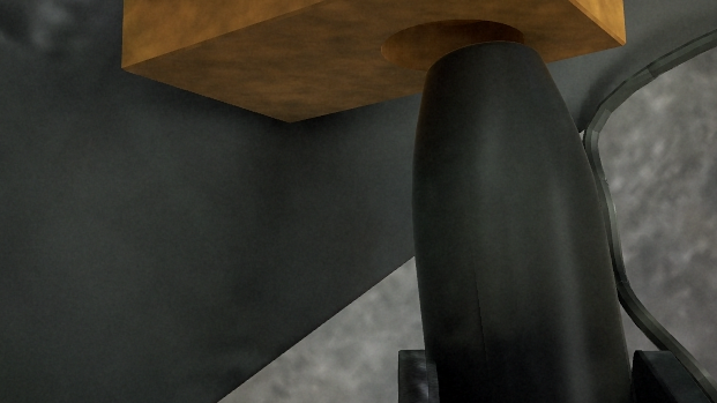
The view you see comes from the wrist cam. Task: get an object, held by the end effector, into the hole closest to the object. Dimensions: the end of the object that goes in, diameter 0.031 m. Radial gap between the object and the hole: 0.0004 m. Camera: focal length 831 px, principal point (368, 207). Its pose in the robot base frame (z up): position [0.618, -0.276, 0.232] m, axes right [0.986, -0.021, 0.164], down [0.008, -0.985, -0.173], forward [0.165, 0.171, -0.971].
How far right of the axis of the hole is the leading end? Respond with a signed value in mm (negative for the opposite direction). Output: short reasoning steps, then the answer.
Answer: Leading end at (482, 63), hole at (453, 47)
Gap along the axis ≈ 4.3 mm
Pushed straight in, it lands at (481, 44)
Its miss has a component of 28.4 px right
Scale that way ≈ 4.6 px/mm
Offset = 28.4 / 4.6 = 6.2 mm
Answer: 6.2

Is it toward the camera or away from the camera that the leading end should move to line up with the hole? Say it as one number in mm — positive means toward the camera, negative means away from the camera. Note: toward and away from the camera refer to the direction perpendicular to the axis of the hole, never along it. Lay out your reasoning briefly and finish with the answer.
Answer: Leading end at (482, 63), hole at (453, 47)
Gap along the axis ≈ 4.3 mm
Pushed straight in, it lands at (481, 44)
Its miss has a component of 1.1 px toward the camera
Scale that way ≈ 1.63 px/mm
Offset = 1.1 / 1.63 = 0.7 mm
Answer: -0.7

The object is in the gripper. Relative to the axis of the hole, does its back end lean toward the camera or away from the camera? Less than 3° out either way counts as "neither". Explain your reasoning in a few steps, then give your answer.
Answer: If it were straight, the object would be seen about 71° from end-on
It's seen about 66° from end-on
Its back end leans 71 - 66 = 5° toward the camera, so its leading end points away from the camera
Answer: Toward

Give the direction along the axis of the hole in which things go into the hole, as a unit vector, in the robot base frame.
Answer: [0.00, 1.00, 0.00]

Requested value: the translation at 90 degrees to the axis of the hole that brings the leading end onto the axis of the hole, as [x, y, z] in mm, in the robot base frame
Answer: [-5.7, 0.0, -2.4]

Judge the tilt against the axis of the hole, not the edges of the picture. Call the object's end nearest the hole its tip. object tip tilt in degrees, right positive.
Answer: -5

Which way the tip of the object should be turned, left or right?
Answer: It should be turned to the right.

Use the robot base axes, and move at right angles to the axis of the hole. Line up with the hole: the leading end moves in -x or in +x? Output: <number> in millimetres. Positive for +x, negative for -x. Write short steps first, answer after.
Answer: Move right ≈ -6.2 mm, along [0.96, 0.00, 0.29]
Move away from the camera ≈ 0.7 mm, along [0.29, 0.00, -0.96]
x: -6.2 × 0.96 + 0.7 × 0.29 = -5.7 mm
Answer: -5.7

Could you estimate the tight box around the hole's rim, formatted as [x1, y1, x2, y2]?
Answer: [381, 19, 526, 71]

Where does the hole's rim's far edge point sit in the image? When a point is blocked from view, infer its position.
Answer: (455, 71)

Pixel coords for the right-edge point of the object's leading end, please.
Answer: (540, 55)

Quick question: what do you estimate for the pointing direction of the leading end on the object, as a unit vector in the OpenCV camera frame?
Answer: [-0.10, -0.96, 0.26]

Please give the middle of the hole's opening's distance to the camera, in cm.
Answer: 18.7 cm

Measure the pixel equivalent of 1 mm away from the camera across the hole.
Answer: 1.6

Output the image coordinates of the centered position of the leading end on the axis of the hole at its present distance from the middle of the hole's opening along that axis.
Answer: (453, 66)

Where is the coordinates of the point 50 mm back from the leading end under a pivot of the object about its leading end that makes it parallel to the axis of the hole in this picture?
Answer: (492, 294)
